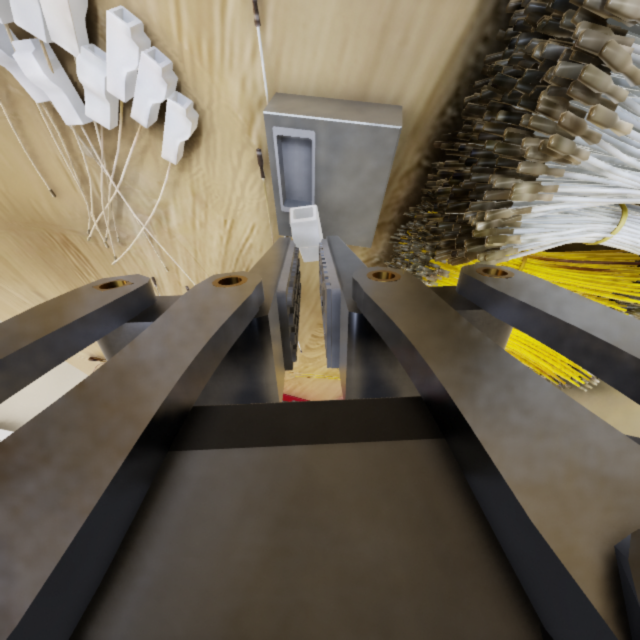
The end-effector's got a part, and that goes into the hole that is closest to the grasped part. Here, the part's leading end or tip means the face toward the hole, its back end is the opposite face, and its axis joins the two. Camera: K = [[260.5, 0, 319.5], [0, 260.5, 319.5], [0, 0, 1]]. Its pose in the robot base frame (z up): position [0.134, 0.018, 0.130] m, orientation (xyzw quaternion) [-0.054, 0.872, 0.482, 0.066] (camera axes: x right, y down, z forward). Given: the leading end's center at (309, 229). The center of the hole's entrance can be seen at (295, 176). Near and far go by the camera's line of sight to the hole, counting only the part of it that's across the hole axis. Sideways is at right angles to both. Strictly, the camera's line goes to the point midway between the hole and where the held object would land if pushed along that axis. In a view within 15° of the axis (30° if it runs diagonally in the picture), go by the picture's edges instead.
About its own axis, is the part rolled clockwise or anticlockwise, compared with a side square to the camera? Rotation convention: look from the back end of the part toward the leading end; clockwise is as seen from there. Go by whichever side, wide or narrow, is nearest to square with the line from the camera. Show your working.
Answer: Across its leading end, its midline runs from (297, 231) to (321, 228)
Square to the camera, that would run from (297, 229) to (321, 229)
So it's rolled about 8° anticlockwise
So: anticlockwise

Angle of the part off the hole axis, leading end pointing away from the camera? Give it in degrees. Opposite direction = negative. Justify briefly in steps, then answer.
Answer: Leading end at (309, 229)
10 mm back along its center line: (310, 250)
If it were straight, that would be at (304, 246)
The difference has a component of 2.8 px further from the camera
At about 1.91 px/mm, that's 2.8 / 1.91 = 1.5 mm
Its back end leans asin(1.5 / 10) = 9° that way, so its leading end points nearer to the camera
So: -9

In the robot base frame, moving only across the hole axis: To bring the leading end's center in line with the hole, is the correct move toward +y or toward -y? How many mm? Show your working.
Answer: Move to the right ≈ -12.2 mm, along [-0.95, 0.31, 0.00]
Move further from the camera ≈ -2.4 mm, along [0.31, 0.95, 0.00]
y: -12.2 × 0.31 + -2.4 × 0.95 = -6.1 mm
So: -y, 6.1 mm

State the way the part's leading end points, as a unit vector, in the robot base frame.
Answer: [0.21, -0.22, -0.95]

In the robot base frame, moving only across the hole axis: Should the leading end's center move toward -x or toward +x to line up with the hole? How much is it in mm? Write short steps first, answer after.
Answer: Move to the right ≈ -12.2 mm, along [-0.95, 0.31, 0.00]
Move further from the camera ≈ -2.4 mm, along [0.31, 0.95, 0.00]
x: -12.2 × -0.95 + -2.4 × 0.31 = 10.8 mm
So: +x, 10.8 mm

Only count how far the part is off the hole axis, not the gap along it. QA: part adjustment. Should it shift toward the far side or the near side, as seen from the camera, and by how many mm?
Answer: Near side, 2.4 mm

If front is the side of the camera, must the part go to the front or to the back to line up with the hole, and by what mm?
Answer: To the front, 2.4 mm.

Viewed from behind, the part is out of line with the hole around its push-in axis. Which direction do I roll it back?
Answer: Clockwise

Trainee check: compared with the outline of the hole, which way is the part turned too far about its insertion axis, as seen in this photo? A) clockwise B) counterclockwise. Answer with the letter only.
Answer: B

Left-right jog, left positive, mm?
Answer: 12.2 mm

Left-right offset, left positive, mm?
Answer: -12.2 mm

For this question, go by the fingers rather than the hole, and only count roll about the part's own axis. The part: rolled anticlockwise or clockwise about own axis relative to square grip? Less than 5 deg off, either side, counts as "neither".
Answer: anticlockwise

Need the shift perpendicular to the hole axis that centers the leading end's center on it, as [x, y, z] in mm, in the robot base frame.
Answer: [10.9, -6.1, 0.0]

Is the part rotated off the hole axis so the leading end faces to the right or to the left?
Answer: left

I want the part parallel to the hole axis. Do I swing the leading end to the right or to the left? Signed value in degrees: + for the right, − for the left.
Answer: 16

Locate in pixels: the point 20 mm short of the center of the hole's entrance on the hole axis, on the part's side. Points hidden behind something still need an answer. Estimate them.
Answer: (285, 204)

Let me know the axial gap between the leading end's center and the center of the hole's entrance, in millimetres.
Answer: 25.7 mm

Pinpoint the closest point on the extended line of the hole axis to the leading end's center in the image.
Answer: (281, 212)

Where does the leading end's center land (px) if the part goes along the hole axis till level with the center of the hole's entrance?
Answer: (319, 192)
